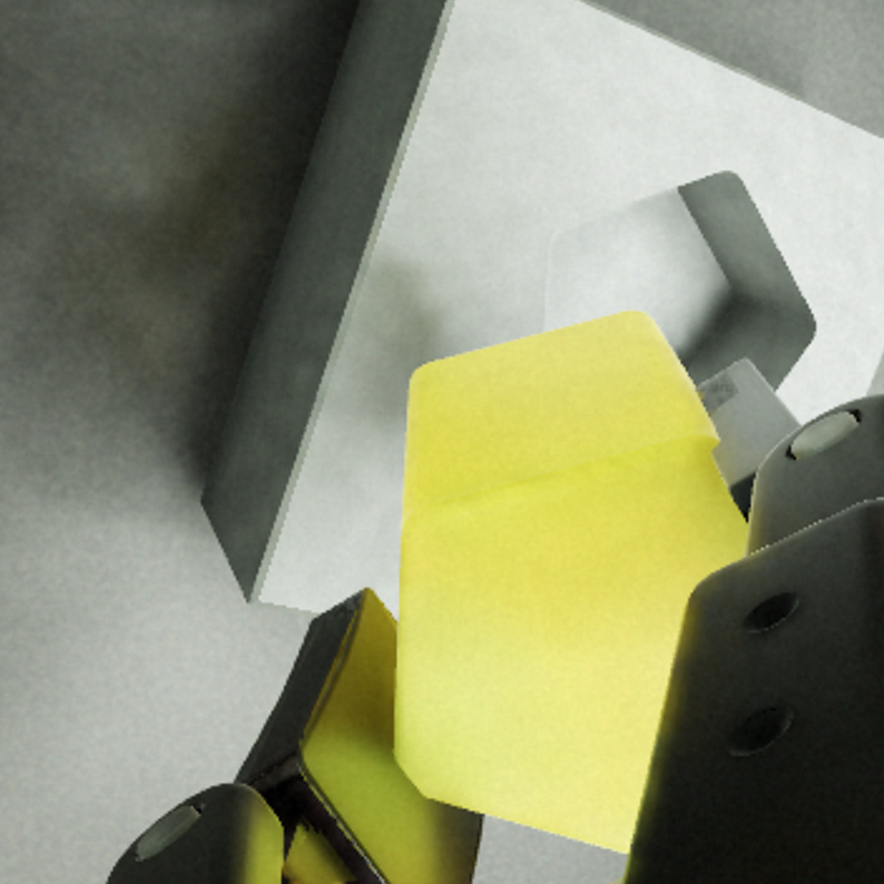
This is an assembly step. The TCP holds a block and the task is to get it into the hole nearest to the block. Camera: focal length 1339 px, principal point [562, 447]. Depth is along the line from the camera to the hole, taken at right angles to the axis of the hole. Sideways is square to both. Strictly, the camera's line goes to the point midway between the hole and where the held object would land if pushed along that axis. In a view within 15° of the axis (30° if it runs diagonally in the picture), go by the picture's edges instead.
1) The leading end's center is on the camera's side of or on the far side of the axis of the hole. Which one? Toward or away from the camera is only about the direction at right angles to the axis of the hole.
Camera's side

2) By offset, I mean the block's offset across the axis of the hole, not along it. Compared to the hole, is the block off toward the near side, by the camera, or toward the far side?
Toward the near side, 19 mm.

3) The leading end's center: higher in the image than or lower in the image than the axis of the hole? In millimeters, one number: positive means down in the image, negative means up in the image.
22

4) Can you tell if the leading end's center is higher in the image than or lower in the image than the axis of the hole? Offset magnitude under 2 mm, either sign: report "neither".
Lower

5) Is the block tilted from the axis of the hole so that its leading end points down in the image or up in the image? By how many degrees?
Up, 12 degrees

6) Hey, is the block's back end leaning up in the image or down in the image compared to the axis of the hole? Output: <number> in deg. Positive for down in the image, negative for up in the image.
12

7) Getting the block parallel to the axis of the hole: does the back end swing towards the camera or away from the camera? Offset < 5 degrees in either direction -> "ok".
Away

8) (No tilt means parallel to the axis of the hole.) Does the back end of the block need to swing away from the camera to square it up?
Yes
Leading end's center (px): [566, 482]
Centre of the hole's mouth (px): [673, 333]
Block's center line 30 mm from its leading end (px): [597, 609]

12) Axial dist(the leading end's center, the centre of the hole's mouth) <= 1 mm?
No
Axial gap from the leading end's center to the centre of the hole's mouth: 29 mm
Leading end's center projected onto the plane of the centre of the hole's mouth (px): [480, 415]
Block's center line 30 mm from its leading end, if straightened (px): [693, 581]
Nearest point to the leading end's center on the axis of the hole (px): [787, 384]
